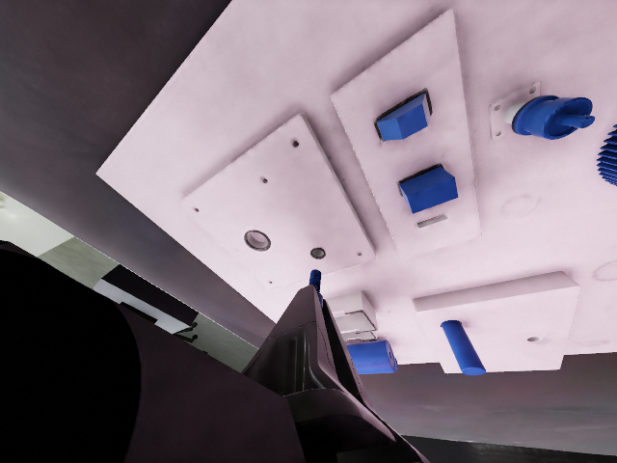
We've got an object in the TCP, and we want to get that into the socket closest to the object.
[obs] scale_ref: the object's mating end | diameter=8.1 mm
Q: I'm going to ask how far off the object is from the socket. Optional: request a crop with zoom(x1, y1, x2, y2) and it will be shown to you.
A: zoom(270, 220, 370, 320)
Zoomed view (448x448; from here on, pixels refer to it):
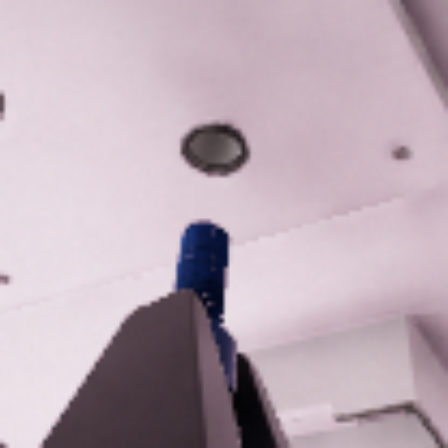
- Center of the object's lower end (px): (206, 236)
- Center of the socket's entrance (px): (214, 149)
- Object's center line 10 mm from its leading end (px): (200, 285)
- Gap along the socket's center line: 17 mm
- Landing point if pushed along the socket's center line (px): (215, 164)

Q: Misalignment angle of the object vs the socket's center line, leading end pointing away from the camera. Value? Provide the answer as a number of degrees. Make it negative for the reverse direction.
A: +1.1

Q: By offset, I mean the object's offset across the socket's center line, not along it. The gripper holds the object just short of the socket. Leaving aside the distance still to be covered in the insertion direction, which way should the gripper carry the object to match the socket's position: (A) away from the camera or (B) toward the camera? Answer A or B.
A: B

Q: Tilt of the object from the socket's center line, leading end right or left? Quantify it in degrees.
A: 0.4 degrees left
